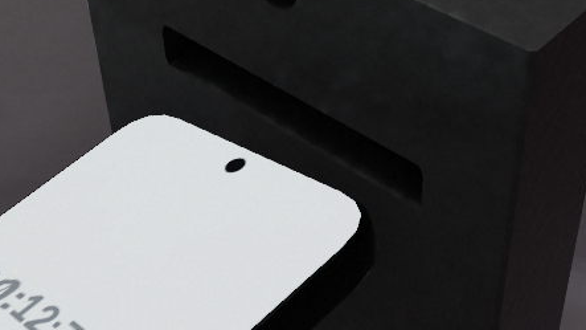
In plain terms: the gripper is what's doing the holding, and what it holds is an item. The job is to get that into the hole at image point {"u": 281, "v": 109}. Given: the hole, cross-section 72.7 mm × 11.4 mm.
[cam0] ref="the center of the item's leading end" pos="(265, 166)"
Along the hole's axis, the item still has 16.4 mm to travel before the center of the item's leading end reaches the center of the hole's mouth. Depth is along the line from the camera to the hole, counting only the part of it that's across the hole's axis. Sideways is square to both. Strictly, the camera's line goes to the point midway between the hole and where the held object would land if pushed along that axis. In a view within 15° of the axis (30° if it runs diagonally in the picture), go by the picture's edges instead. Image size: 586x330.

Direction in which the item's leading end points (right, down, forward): [0.72, -0.55, 0.44]
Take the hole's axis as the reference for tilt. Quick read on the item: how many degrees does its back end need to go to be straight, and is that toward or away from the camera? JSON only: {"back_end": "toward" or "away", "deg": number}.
{"back_end": "toward", "deg": 6}
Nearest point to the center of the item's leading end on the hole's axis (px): (225, 150)
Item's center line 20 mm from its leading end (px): (187, 228)
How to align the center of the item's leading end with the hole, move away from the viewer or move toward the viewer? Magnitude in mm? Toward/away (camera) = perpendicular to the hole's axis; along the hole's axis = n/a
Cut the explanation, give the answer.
8.9 mm away
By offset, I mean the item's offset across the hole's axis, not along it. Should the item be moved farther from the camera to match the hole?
Yes
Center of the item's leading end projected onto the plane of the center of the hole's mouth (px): (321, 123)
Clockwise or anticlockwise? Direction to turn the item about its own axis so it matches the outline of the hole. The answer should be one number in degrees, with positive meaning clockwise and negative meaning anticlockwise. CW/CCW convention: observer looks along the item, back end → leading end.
14
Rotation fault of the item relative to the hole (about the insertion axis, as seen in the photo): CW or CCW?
CCW
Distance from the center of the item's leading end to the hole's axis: 11.4 mm
